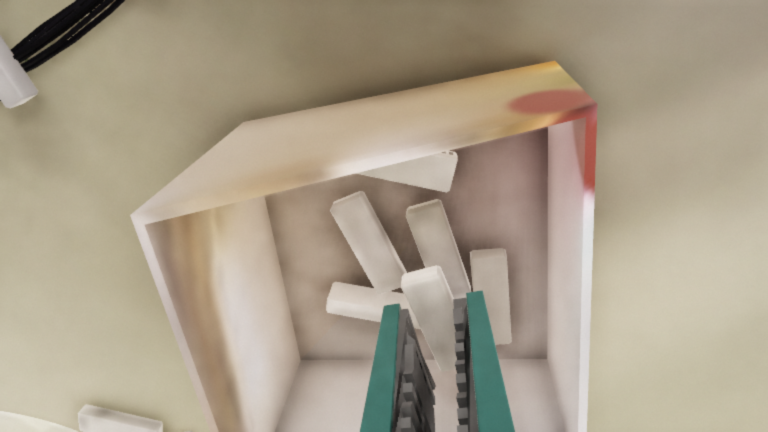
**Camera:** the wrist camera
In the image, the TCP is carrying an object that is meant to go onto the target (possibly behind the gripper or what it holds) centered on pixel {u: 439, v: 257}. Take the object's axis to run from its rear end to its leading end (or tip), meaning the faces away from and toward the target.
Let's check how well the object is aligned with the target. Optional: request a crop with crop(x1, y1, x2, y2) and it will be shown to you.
crop(290, 142, 580, 432)
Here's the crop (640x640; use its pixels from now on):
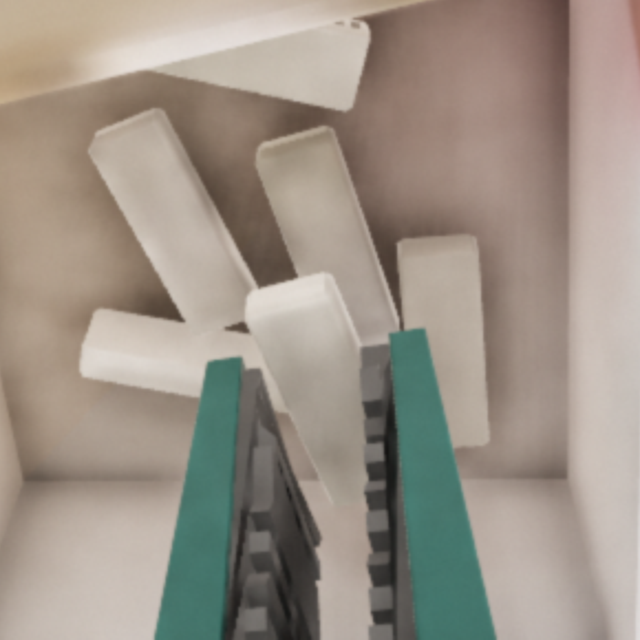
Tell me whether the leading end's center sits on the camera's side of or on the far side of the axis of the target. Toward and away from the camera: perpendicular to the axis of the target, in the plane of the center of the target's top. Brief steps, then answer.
Leading end at x=331, y=378, target at x=329, y=255
Gap along the axis ≈ 17.4 mm
Pushed straight on, it lands at x=333, y=300
Its miss has a component of 44.9 px away from the camera
Scale that way ≈ 6.37 px/mm
Offset = 44.9 / 6.37 = 7.0 mm
So: far side
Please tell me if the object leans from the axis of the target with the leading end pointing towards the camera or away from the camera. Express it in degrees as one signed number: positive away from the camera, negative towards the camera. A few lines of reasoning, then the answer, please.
Leading end at x=331, y=378
10 mm back along its center line: x=332, y=438
If it were straight, that would be at x=330, y=432
The difference has a component of 6.0 px away from the camera
At about 6.93 px/mm, that's 6.0 / 6.93 = 0.9 mm
Its rear end leans asin(0.9 / 10) = 5° that way, so its leading end points towards the camera
So: -5
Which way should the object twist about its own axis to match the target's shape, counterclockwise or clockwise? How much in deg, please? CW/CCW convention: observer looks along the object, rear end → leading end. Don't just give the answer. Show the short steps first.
Across its leading end, its midline runs from x=291, y=388 to x=373, y=369
Matched to the target, that would run from x=291, y=387 to x=373, y=369
So it's rolled about 1° counterclockwise
So: clockwise, 1 deg
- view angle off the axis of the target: 31 deg
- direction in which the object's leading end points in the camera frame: [0.09, -0.52, 0.85]
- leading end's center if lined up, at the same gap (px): x=327, y=330
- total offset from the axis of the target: 7.1 mm
